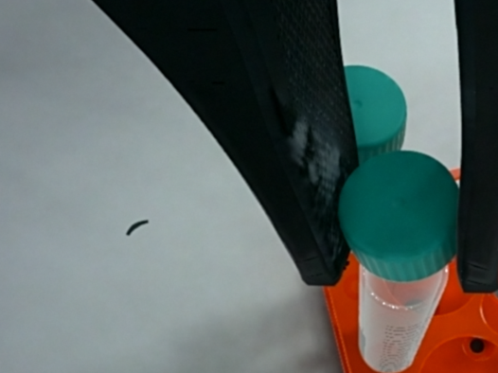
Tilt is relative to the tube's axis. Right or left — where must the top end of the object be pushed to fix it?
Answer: It must be pushed to the right.
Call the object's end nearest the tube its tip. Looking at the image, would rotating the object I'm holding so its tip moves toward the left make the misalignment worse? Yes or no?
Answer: No
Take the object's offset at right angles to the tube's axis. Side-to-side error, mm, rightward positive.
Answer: -1.2 mm
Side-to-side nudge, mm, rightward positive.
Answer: 1.2 mm
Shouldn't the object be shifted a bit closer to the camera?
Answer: Yes
